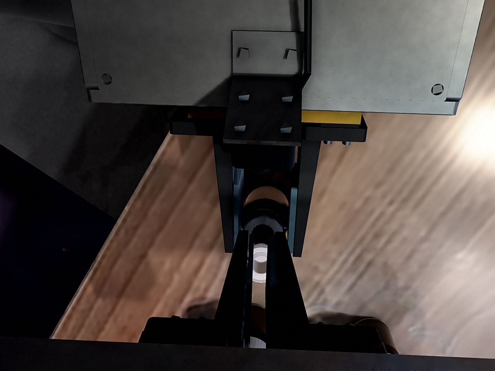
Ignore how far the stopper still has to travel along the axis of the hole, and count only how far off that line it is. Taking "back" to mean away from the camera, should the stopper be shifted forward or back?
forward
